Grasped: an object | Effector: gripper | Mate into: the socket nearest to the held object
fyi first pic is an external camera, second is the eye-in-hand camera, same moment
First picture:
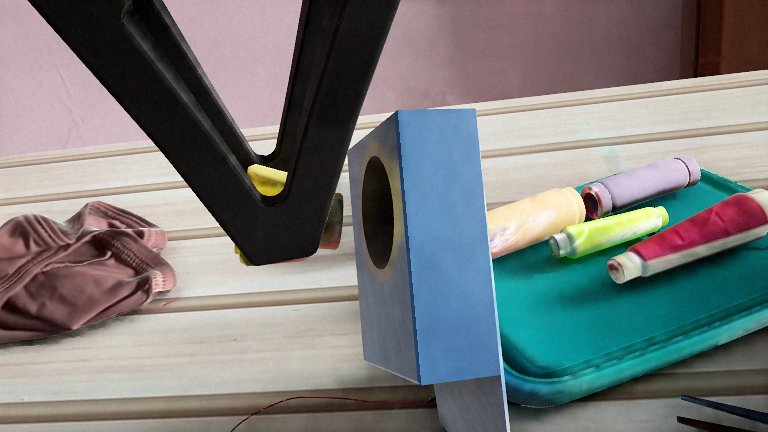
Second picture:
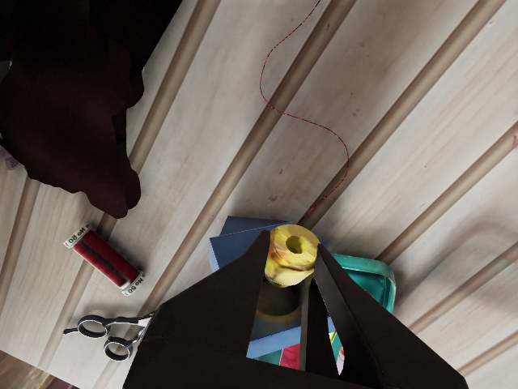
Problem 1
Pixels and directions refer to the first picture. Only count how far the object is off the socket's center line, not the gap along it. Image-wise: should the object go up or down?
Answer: Up

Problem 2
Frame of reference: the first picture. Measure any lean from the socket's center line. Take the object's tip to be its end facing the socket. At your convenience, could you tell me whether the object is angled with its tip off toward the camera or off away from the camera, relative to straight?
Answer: Toward

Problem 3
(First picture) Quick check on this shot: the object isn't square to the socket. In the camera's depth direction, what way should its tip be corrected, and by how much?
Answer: Away from the camera, 6°

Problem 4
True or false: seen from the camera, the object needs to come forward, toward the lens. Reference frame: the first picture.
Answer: True

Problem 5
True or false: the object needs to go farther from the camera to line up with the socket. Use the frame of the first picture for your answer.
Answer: False

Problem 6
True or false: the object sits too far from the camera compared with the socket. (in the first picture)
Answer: True

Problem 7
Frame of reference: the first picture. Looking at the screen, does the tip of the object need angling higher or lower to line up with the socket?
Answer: Higher
